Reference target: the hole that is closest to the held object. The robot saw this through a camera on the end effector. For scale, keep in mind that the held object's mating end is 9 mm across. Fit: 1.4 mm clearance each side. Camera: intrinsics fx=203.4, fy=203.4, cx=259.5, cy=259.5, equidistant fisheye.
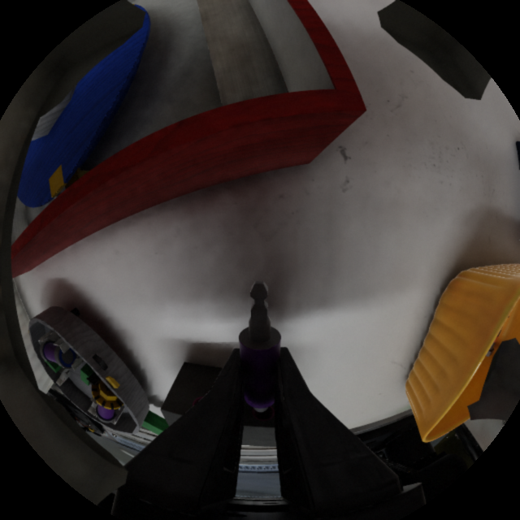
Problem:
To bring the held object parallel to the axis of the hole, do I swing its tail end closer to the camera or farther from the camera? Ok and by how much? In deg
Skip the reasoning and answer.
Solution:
farther, 1.4°
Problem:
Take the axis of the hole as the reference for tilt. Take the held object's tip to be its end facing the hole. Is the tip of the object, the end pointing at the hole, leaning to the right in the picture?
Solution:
Yes
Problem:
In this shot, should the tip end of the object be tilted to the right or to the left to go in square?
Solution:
It should be tilted to the left.
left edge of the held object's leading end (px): (254, 407)
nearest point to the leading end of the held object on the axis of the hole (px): (263, 408)
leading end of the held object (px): (260, 408)
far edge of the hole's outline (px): (264, 404)
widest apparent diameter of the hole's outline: 19 px
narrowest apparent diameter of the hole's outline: 15 px
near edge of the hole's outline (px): (262, 419)
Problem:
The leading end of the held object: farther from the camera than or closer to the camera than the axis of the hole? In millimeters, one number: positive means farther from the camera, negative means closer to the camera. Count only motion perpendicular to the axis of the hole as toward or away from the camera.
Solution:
-0.2
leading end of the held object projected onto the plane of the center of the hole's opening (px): (260, 412)
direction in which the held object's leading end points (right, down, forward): [0.01, 0.96, 0.28]
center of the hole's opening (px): (263, 412)
